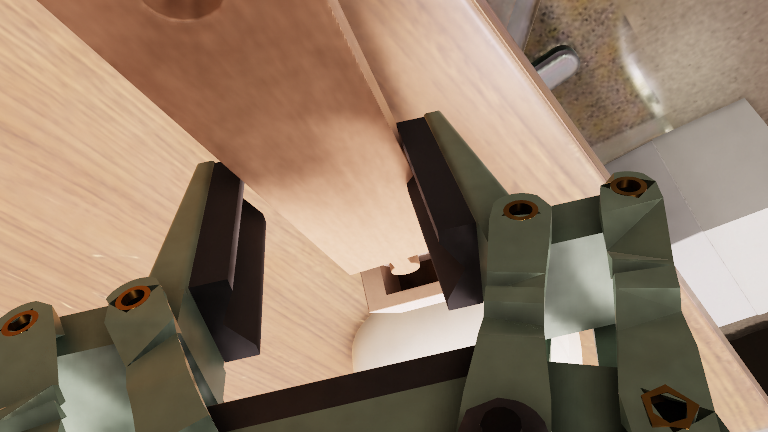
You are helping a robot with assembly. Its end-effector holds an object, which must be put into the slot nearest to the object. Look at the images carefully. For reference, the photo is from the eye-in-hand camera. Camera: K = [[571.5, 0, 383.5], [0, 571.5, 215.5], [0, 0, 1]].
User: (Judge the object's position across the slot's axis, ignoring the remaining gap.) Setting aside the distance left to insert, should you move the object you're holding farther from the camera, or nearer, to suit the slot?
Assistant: Nearer
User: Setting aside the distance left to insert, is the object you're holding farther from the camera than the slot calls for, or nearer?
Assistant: Farther
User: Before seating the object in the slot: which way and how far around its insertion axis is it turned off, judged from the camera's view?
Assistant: counterclockwise 3°
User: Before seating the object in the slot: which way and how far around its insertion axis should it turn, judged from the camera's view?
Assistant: clockwise 3°
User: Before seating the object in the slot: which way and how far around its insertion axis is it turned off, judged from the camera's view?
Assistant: counterclockwise 3°
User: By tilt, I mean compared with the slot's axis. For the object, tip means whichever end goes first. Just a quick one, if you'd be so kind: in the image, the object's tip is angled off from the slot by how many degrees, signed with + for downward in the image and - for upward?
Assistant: +13°
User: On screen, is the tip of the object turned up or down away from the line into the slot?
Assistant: down
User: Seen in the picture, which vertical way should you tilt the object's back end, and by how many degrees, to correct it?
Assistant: Down, 13°
